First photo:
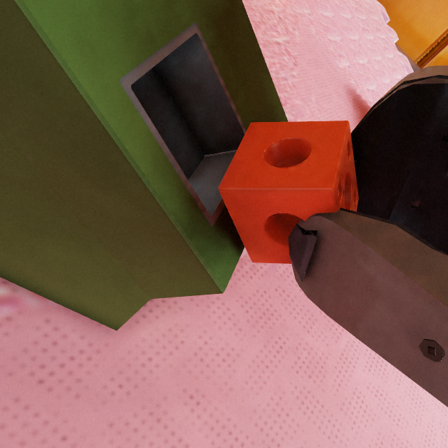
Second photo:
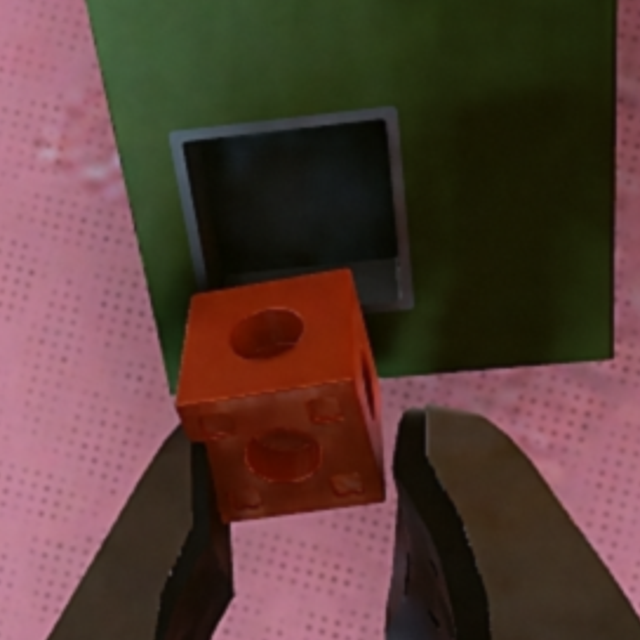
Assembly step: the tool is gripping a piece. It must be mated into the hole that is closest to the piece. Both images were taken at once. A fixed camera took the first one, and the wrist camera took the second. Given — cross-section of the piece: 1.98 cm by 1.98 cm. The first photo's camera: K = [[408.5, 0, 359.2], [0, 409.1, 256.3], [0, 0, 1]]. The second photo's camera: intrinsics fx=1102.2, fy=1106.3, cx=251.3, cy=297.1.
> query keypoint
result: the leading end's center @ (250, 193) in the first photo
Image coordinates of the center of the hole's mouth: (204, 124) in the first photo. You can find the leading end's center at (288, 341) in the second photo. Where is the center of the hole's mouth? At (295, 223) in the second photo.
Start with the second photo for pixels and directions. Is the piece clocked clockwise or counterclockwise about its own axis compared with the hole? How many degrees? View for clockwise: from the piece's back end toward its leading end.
Counterclockwise, 6 deg
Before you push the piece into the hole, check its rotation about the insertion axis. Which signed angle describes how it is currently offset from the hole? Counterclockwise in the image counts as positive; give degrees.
+6°
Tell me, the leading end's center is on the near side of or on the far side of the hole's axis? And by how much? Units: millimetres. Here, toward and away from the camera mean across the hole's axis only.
Far side, 15 mm
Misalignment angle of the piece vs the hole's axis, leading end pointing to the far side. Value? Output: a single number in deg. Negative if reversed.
-9
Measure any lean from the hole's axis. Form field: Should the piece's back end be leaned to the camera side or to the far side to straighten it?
The back end should be leaned 9° to the camera side.
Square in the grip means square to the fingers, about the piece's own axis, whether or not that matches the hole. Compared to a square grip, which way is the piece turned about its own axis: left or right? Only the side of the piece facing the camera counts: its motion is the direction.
Left
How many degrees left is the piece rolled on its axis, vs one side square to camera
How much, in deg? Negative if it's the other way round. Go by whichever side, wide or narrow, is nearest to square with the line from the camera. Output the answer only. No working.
+15
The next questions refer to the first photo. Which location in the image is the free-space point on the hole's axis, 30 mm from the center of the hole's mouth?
(363, 93)
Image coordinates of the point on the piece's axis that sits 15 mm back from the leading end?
(324, 194)
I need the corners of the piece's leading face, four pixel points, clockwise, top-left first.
(249, 121), (275, 197), (251, 263), (216, 188)
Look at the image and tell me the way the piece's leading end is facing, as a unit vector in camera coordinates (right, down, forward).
[-0.99, -0.03, 0.14]
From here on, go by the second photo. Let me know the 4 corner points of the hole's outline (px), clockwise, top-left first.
(181, 141), (385, 118), (402, 300), (214, 318)
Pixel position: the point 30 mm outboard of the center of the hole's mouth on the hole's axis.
(283, 354)
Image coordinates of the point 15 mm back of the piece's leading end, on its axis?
(284, 426)
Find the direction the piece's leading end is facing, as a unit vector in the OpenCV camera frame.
[0.05, -0.62, 0.78]
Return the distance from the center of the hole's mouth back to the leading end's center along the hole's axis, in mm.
4 mm
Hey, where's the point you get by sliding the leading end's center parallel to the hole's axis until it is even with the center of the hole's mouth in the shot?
(289, 326)
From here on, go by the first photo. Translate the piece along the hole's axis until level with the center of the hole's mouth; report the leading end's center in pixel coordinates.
(234, 196)
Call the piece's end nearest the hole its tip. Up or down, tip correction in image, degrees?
Down 8°
